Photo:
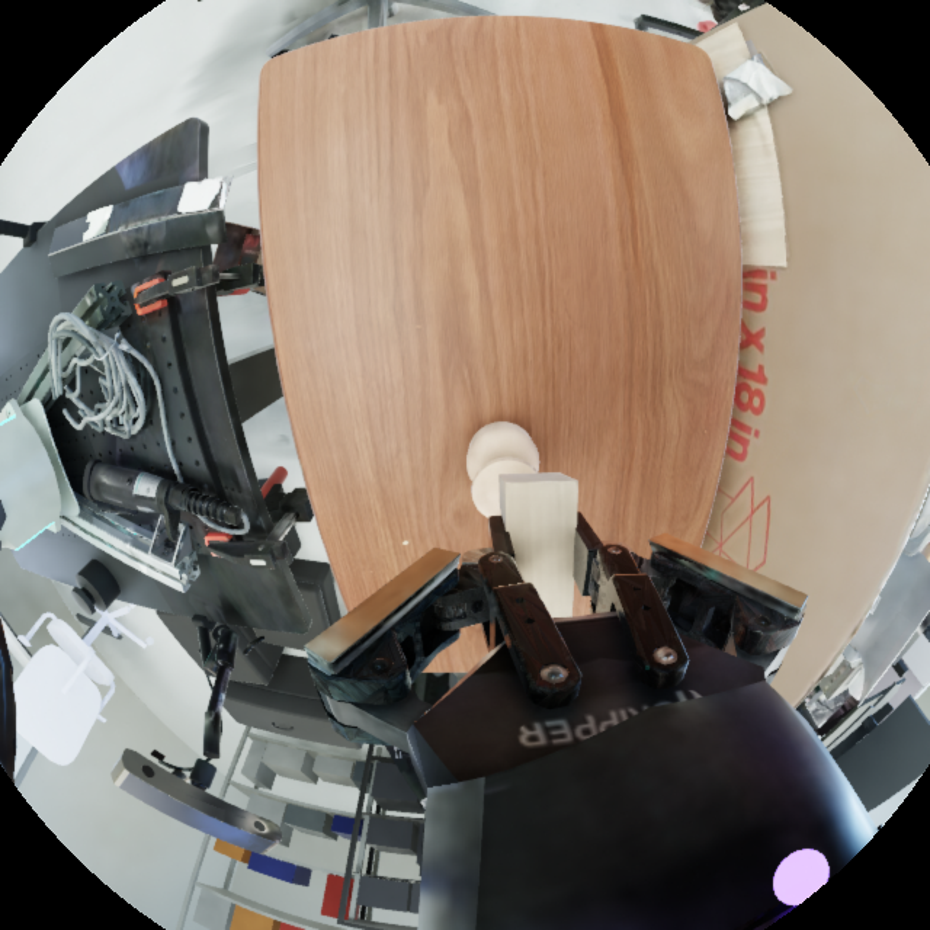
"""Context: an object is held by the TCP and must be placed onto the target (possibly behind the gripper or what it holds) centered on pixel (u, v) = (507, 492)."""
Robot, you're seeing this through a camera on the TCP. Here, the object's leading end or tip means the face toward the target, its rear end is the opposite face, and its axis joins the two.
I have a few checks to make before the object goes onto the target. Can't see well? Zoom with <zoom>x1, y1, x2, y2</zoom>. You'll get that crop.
<zoom>390, 420, 600, 630</zoom>
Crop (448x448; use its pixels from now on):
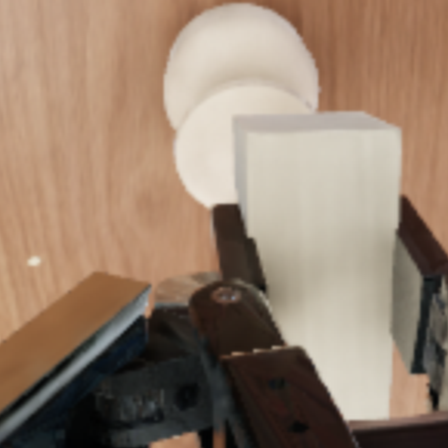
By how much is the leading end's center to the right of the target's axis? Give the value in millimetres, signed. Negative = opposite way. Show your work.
Leading end at (299, 247), target at (250, 155)
Gap along the axis ≈ 40.5 mm
Pushed straight on, it lands at (280, 158)
Its miss has a component of 29.0 px right
Scale that way ≈ 3.75 px/mm
Offset = 29.0 / 3.75 = 7.7 mm
Answer: 7.7
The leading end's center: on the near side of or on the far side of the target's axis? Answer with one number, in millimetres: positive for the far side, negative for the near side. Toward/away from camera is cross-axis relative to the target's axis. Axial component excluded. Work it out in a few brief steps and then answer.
Leading end at (299, 247), target at (250, 155)
Gap along the axis ≈ 40.5 mm
Pushed straight on, it lands at (280, 158)
Its miss has a component of 8.7 px to the far side
Scale that way ≈ 3.25 px/mm
Offset = 8.7 / 3.25 = 2.7 mm
Answer: 2.7
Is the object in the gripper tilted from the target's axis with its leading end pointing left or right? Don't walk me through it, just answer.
left
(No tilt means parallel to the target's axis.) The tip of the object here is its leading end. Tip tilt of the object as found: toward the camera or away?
As found, the tip is tilted 19° away from the camera.
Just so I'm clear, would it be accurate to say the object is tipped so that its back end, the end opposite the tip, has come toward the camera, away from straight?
Yes
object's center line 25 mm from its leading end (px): (318, 283)
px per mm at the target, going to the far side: 3.3
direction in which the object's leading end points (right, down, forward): [0.01, -0.10, 0.99]
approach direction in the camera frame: [0.03, -0.42, 0.91]
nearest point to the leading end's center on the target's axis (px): (263, 243)
